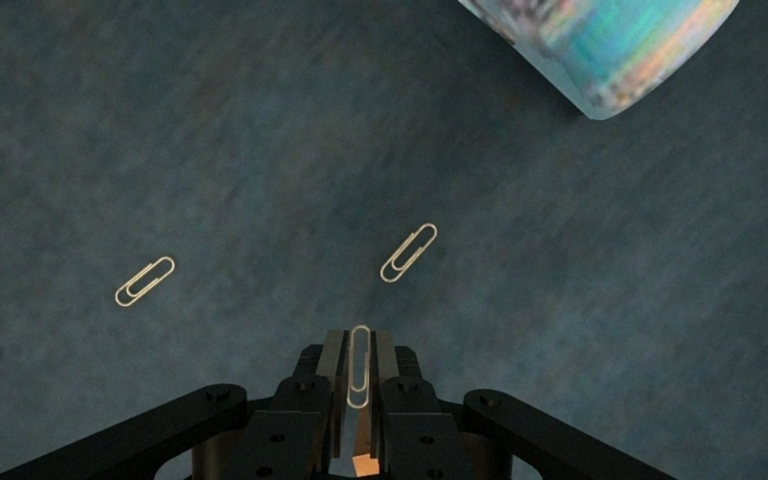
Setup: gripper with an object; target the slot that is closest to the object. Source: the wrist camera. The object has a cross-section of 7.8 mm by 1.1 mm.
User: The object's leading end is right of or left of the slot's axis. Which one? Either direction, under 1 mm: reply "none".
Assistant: Left

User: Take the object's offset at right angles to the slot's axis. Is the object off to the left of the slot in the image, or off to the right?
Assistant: It's off to the left.

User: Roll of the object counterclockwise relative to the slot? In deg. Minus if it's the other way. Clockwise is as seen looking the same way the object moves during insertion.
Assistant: 3

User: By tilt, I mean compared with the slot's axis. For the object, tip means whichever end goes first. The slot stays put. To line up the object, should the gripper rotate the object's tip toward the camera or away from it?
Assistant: Rotate the tip 3° toward the camera.

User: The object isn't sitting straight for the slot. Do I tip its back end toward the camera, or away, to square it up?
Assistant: Away

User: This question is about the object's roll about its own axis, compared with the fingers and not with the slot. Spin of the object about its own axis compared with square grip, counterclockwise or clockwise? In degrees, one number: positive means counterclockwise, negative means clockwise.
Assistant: 0

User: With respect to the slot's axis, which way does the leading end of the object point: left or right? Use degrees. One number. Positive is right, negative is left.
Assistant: -16

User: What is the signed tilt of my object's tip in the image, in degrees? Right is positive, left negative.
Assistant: -16°

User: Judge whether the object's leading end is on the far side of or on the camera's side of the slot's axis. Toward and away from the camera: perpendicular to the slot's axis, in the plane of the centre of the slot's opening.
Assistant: Camera's side
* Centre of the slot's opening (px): (375, 441)
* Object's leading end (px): (357, 408)
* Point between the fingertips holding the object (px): (359, 368)
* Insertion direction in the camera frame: [0.24, 0.96, 0.16]
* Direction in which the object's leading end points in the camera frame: [-0.04, 0.98, 0.17]
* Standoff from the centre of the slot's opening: 1.6 cm
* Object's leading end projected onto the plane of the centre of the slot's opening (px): (369, 451)
